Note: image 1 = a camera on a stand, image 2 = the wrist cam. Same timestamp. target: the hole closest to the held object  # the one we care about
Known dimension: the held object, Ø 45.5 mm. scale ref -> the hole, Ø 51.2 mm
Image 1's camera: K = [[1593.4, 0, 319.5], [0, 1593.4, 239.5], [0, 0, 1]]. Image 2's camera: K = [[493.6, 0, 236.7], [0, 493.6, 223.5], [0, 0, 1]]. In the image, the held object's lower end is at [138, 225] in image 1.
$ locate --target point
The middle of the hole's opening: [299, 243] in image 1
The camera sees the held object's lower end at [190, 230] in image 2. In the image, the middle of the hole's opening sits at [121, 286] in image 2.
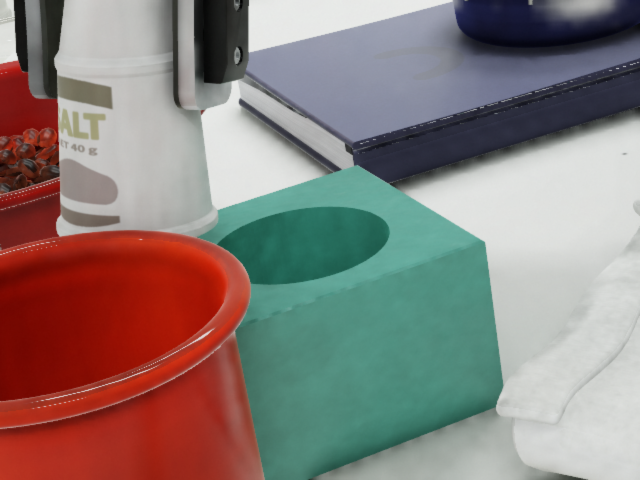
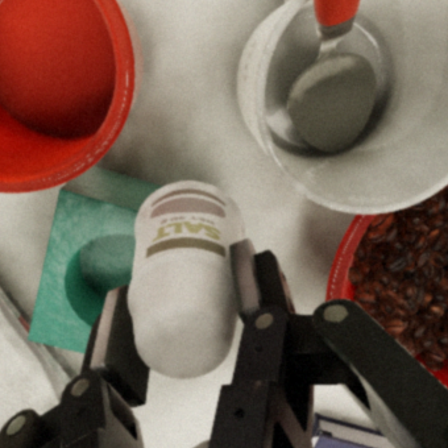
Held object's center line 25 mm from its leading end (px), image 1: [131, 139]
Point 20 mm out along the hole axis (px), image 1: [288, 178]
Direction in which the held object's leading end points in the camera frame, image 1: [0.04, 0.96, 0.29]
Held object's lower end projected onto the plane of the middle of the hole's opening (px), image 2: [191, 222]
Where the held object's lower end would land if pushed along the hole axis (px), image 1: [146, 261]

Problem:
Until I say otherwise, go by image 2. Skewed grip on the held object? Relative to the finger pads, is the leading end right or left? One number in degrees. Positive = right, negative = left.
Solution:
-0.8
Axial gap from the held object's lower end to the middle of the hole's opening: 11.4 mm

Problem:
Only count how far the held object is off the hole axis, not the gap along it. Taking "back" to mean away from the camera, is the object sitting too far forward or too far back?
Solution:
too far forward

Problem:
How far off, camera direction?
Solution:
38.8 mm too close to the camera.

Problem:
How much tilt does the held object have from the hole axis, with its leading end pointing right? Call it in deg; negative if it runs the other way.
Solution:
-3.1

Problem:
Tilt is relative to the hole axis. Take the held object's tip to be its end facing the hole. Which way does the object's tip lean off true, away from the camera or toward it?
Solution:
Toward

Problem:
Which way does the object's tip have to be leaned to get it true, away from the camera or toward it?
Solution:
Away
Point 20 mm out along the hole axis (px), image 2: [113, 307]

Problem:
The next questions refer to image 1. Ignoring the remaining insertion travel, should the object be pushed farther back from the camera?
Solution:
No.

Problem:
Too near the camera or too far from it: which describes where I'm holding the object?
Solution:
Too far from it.
